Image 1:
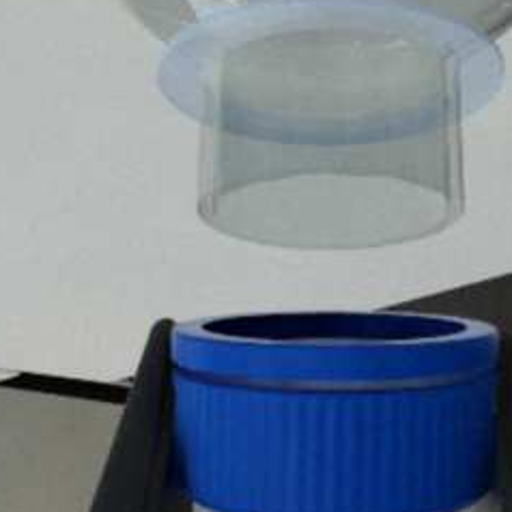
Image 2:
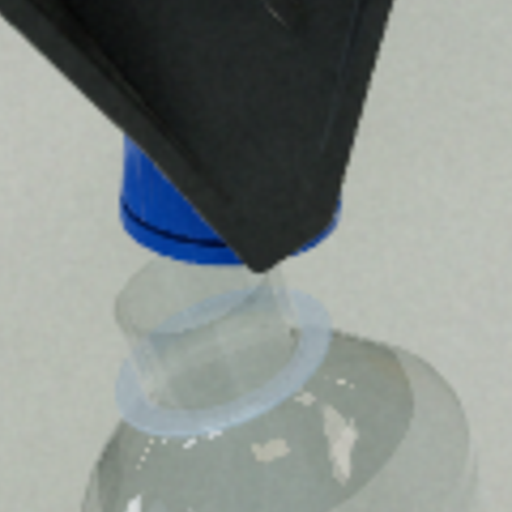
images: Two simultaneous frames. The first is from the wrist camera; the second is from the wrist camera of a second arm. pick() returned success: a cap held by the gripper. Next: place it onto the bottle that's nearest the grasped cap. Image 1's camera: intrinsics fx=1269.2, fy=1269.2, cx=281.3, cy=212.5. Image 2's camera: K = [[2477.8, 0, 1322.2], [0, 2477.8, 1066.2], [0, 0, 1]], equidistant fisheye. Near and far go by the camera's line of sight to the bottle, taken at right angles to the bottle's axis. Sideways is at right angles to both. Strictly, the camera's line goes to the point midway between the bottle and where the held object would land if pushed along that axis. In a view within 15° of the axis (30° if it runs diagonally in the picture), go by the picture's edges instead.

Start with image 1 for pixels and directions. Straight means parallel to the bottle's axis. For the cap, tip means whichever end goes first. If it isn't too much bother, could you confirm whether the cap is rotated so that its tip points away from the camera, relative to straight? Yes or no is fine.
No
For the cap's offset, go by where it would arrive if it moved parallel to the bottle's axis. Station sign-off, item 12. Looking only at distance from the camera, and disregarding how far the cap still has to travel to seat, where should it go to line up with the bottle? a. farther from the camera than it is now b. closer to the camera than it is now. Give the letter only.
b
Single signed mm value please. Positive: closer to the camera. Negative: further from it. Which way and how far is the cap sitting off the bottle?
-7.8
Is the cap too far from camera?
Yes
